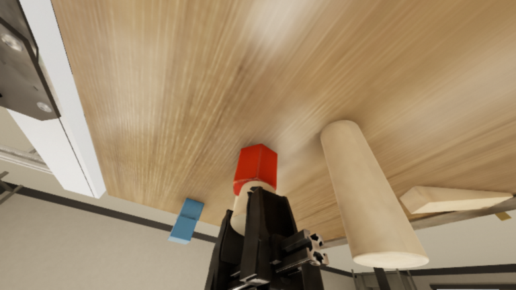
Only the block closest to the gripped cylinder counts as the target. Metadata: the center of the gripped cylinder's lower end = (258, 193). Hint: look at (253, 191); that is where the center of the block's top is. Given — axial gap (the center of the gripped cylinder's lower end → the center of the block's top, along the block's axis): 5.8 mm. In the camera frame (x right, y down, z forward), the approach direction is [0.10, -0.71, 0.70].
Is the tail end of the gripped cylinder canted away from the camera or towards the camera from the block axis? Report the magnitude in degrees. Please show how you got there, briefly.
If it were straight, the gripped cylinder would be seen about 62° from end-on
It's seen about 51° from end-on
Its tail end leans 62 - 51 = 11° towards the camera, so its leading end points away from the camera
=> 11° towards

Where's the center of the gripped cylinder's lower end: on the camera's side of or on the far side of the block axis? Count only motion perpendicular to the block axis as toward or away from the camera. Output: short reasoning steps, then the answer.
Leading end at (258, 193), block at (253, 191)
Gap along the axis ≈ 5.8 mm
Pushed straight on, it lands at (259, 187)
Its miss has a component of 5.3 px towards the camera
Scale that way ≈ 0.58 px/mm
Offset = 5.3 / 0.58 = 9.1 mm
=> Camera's side

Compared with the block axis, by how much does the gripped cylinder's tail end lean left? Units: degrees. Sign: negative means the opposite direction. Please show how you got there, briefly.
Leading end at (258, 193)
10 mm back along its center line: (256, 203)
If it were straight, that would be at (257, 205)
The difference has a component of 1.2 px left
At about 1.3 px/mm, that's 1.2 / 1.3 = 0.9 mm
Its tail end leans asin(0.9 / 10) = 5° that way, so its leading end points right
=> 5

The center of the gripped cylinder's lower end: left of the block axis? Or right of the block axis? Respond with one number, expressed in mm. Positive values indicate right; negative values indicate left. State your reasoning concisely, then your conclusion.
Leading end at (258, 193), block at (253, 191)
Gap along the axis ≈ 5.8 mm
Pushed straight on, it lands at (259, 187)
Its miss has a component of 5.0 px right
Scale that way ≈ 1.16 px/mm
Offset = 5.0 / 1.16 = 4.3 mm
=> 4.3
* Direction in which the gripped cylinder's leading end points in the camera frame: [0.18, -0.54, 0.82]
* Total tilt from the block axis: 13°
